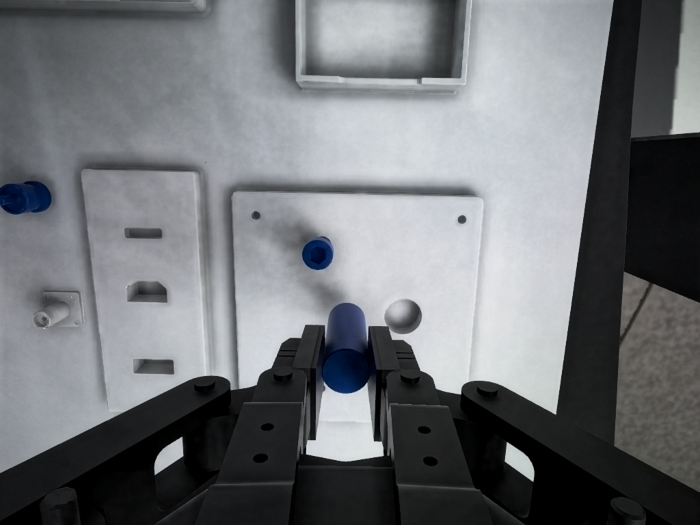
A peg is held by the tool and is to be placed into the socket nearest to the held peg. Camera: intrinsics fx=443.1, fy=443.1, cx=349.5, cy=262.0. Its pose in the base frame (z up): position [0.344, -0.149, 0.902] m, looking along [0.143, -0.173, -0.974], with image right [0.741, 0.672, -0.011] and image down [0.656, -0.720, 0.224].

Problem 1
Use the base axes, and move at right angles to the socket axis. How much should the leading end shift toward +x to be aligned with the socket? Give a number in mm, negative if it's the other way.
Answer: 20.9
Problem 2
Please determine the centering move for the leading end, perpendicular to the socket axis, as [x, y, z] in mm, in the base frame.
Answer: [20.9, 15.2, 0.0]
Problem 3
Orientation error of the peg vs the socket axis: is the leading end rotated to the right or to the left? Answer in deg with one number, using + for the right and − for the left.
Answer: -1
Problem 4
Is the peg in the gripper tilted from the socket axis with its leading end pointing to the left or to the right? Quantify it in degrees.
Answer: 1° left
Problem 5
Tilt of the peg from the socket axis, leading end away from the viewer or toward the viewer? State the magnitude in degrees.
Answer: 0°
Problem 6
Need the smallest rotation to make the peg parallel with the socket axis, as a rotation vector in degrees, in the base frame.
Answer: [1, 0, 0]
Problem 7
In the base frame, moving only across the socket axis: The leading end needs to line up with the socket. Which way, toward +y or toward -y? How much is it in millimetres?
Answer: 15.2 mm +y
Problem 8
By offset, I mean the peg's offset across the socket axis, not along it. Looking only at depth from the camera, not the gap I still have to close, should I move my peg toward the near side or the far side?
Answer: Toward the far side.
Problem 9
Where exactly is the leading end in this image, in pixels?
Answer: [346, 320]
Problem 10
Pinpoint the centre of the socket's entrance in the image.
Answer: [402, 316]
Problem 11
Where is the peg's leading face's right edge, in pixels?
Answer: [365, 317]
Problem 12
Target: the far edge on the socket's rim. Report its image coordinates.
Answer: [404, 334]
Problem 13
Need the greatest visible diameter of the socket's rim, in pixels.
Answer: 38
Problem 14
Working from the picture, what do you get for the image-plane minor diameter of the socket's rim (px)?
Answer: 35
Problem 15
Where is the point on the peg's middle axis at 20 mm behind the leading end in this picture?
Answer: [346, 337]
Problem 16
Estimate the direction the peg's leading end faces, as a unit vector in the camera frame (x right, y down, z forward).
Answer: [0.00, -0.22, 0.98]
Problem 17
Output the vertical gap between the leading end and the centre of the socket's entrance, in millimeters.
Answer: 12.2
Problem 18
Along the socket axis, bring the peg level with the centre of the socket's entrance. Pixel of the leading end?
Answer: [347, 310]
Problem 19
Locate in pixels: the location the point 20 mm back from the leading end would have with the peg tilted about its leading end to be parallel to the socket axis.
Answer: [345, 338]
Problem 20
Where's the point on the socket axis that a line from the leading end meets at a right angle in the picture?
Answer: [405, 326]
